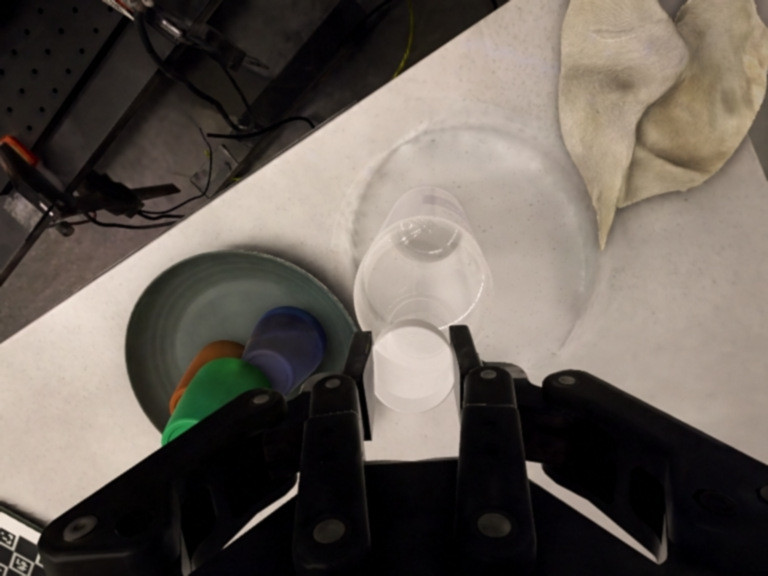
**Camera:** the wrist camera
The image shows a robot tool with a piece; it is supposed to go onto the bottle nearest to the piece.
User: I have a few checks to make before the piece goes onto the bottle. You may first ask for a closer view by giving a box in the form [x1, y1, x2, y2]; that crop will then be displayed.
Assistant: [320, 270, 510, 460]
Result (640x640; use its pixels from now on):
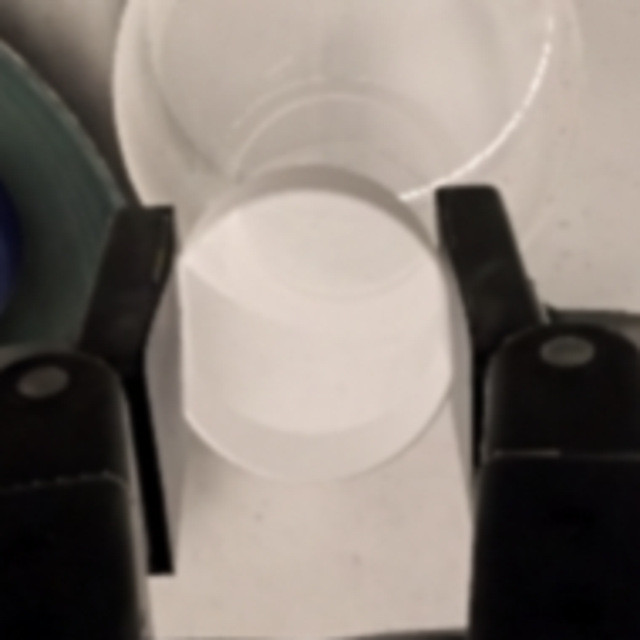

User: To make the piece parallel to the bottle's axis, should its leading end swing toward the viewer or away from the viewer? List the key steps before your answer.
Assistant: If it were straight, the piece would be seen about 25° from end-on
It's seen about 12° from end-on
Its rear end leans 25 - 12 = 13° toward the viewer, so its leading end points away from the viewer
Answer: Toward
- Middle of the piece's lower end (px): (310,299)
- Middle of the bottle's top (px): (339,208)
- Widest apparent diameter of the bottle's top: 266 px
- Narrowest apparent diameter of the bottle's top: 247 px
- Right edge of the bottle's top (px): (474,219)
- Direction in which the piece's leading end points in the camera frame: [0.06, -0.07, 1.00]
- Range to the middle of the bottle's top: 20.6 cm
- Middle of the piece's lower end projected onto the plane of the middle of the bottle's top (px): (318,206)
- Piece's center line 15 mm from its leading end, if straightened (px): (304,363)
